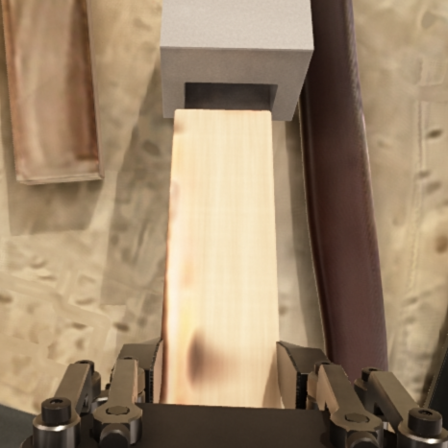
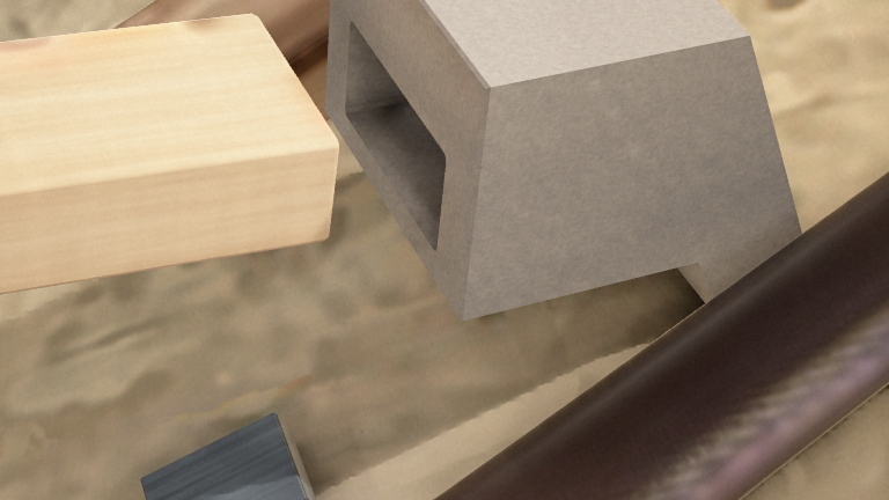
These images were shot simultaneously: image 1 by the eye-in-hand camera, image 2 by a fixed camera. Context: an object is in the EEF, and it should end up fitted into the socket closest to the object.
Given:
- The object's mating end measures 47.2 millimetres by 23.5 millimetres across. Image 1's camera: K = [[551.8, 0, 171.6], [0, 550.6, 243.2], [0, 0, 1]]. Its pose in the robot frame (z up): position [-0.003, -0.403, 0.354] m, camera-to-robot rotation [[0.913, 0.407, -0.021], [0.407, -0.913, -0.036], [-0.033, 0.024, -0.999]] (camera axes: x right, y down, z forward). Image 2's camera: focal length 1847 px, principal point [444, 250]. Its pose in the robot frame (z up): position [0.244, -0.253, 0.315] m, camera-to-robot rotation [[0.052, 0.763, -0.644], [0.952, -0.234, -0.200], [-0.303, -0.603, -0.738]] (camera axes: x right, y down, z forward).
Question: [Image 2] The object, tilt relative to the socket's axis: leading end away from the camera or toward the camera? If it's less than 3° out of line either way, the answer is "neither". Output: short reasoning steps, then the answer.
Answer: Leading end at [293, 123]
50 mm back along its center line: [40, 158]
If it were straight, that would be at [41, 173]
The difference has a component of 1.5 px toward the camera
At about 0.92 px/mm, that's 1.5 / 0.92 = 1.6 mm
Its tail end leans asin(1.6 / 50) = 2° that way, so its leading end points away from the camera
So: neither
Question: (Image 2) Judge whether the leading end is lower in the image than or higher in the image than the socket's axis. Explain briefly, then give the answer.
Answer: Leading end at [293, 123], socket at [392, 133]
Gap along the axis ≈ 19.7 mm
Pushed straight in, it lands at [385, 105]
Its miss has a component of 29.4 px up in the image
Scale that way ≈ 5.02 px/mm
Offset = 29.4 / 5.02 = 5.9 mm
So: higher
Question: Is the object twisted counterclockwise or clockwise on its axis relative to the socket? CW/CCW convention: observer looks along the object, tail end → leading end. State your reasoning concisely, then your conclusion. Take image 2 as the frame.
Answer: Across its leading end, its midline runs from [288, 171] to [298, 73]
Matched to the socket, that would run from [287, 171] to [298, 74]
So it's rolled about 2° counterclockwise
So: counterclockwise
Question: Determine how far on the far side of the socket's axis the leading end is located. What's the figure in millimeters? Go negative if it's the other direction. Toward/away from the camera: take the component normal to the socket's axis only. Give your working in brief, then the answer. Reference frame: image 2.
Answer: Image 2: leading end at [293, 123], socket at [392, 133]
Image 1: leading end at [221, 124], socket at [229, 98]
Let g be the gap along the axis, d the offset away from image 2's camera, and s the offset downward in image 2
s ≈ -5.9 mm
In image 2 it looks 18.7 mm out along the axis: 0.94 g + 0.35 d = 18.7
In image 1 it looks -3.8 mm across the axis (right is positive): -0.82 d + 0.57 s = -3.8
Solving: g = 19.7 mm, d = 0.5 mm
So: 0.5
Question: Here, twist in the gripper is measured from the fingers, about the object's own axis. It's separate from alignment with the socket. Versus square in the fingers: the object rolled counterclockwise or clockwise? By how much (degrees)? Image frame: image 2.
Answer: 0°
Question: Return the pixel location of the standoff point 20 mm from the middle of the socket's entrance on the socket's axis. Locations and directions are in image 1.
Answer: [229, 129]
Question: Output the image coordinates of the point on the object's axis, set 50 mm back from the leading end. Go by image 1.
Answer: [220, 209]
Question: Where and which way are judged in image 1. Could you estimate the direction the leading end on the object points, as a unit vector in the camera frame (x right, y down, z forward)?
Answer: [0.05, -0.89, 0.45]
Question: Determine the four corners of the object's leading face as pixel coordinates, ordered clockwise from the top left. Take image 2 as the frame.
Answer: [257, 10], [342, 142], [330, 242], [249, 107]
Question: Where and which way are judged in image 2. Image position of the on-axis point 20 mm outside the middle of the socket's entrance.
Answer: [298, 153]
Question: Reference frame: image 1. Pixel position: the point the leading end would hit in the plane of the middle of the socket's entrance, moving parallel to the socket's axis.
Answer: [221, 92]
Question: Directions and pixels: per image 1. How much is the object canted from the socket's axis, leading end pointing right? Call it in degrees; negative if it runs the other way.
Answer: 0
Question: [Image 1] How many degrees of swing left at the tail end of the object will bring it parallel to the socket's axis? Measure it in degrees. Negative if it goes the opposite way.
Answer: 0
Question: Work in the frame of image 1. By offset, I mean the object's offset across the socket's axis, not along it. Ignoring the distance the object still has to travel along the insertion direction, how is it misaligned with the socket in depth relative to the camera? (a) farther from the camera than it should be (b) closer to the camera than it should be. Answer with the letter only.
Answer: b
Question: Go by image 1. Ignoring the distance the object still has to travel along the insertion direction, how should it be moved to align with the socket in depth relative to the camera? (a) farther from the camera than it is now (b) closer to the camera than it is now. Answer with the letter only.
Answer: a
